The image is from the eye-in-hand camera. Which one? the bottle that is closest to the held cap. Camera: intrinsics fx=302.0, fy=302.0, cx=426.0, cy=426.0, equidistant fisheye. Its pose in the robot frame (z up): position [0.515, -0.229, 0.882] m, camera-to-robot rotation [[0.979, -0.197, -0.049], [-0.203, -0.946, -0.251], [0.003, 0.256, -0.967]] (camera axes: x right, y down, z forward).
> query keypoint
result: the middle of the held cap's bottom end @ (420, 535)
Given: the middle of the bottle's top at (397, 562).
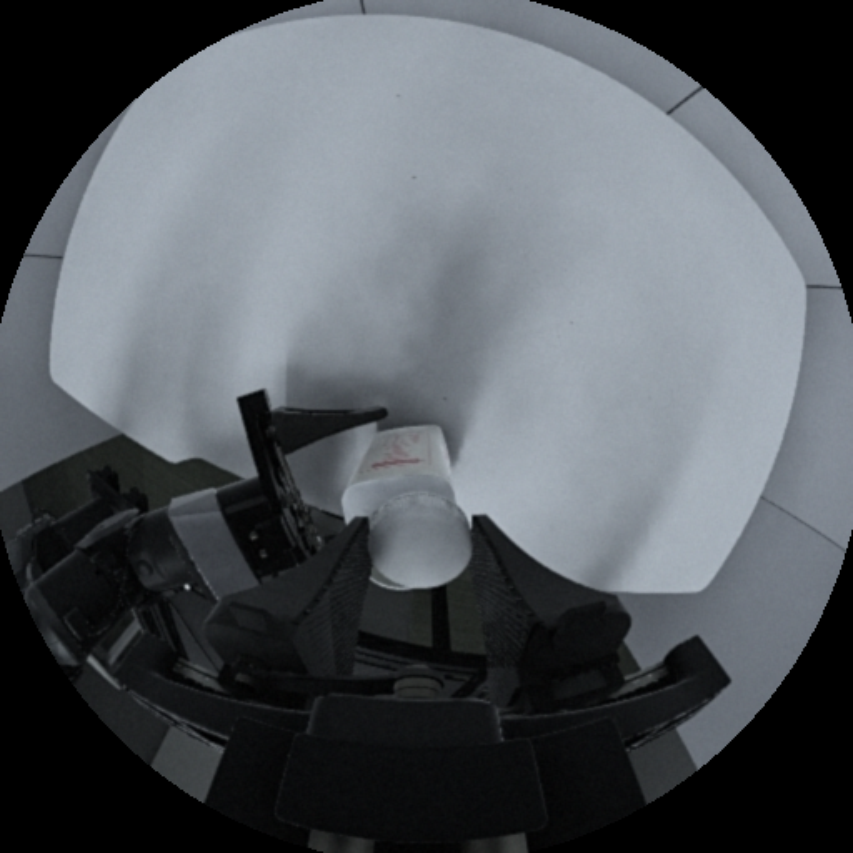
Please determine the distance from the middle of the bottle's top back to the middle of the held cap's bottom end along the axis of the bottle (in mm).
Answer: 2.6 mm

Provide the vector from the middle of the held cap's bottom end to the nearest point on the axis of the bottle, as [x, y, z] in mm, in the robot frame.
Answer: [-13.3, -14.4, 0.0]

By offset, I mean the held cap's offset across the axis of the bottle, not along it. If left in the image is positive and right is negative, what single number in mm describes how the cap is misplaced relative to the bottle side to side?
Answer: -8.6 mm

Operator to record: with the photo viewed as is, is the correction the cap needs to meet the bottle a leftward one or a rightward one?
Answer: Leftward

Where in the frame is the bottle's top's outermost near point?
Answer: (399, 529)

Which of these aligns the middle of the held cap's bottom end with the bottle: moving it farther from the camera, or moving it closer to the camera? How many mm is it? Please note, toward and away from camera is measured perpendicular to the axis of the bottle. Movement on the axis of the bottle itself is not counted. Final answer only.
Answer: Farther, 17.6 mm

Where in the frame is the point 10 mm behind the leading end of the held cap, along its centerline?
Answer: (420, 550)

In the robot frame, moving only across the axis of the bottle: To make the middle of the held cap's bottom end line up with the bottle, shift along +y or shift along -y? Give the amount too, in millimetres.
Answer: -y, 14.4 mm

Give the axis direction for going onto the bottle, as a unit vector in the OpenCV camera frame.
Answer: [0.00, -0.26, 0.97]

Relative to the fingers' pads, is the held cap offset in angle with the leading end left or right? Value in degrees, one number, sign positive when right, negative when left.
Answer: 0

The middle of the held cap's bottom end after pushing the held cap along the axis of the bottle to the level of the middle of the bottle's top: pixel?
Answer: (420, 531)

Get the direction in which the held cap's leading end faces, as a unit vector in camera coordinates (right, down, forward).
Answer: [-0.01, -0.23, 0.97]
